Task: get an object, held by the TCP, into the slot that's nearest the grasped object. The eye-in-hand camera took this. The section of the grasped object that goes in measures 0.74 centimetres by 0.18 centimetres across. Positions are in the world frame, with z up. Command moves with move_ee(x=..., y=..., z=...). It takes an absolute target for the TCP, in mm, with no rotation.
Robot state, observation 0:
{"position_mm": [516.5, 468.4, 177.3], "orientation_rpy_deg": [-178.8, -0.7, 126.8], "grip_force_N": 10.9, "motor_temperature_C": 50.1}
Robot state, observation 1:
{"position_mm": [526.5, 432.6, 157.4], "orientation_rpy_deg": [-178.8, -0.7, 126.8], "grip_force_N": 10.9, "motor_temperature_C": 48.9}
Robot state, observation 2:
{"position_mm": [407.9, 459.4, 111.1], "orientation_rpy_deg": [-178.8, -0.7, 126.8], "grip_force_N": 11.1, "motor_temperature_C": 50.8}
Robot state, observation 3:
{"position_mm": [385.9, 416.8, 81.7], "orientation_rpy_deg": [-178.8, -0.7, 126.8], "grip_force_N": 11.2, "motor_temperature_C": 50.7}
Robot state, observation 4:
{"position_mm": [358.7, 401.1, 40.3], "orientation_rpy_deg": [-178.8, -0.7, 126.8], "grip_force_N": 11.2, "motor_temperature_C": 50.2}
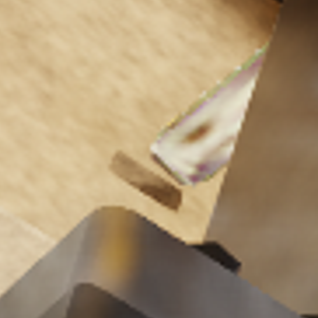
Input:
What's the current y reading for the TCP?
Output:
401.1 mm

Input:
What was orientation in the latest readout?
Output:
[-178.8, -0.7, 126.8]
